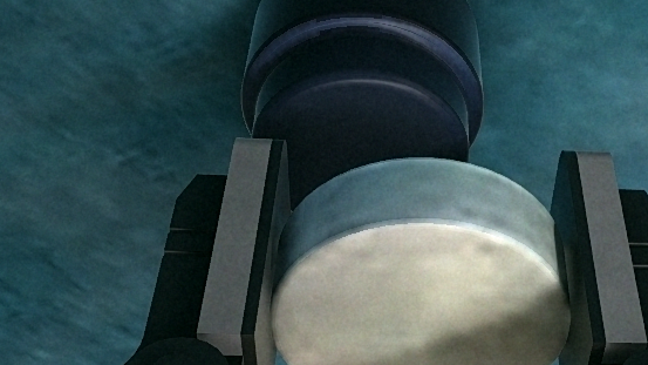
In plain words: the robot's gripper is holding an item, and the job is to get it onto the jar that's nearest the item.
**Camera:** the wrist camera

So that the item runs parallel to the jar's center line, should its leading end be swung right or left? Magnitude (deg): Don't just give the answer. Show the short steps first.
Leading end at [421, 261]
10 mm back along its center line: [421, 315]
If it were straight, that would be at [421, 316]
The difference has a component of 0.3 px left
At about 7.45 px/mm, that's 0.3 / 7.45 = 0.0 mm
Its rear end leans asin(0.0 / 10) = 0° that way
Answer: 0°

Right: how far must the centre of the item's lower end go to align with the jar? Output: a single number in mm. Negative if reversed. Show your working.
Leading end at [421, 261], jar at [360, 161]
Gap along the axis ≈ 24.9 mm
Pushed straight on, it lands at [421, 143]
Its miss has a component of 60.7 px right
Scale that way ≈ 6.39 px/mm
Offset = 60.7 / 6.39 = 9.5 mm
Answer: -9.5

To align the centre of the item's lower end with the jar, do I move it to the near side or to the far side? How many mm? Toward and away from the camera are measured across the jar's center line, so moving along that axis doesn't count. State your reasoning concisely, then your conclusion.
Leading end at [421, 261], jar at [360, 161]
Gap along the axis ≈ 24.9 mm
Pushed straight on, it lands at [421, 143]
Its miss has a component of 20.6 px to the near side
Scale that way ≈ 4.73 px/mm
Offset = 20.6 / 4.73 = 4.4 mm
Answer: Far side, 4.4 mm
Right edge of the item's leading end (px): [562, 265]
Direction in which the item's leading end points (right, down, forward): [-0.04, -0.71, 0.71]
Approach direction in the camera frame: [-0.04, -0.71, 0.70]
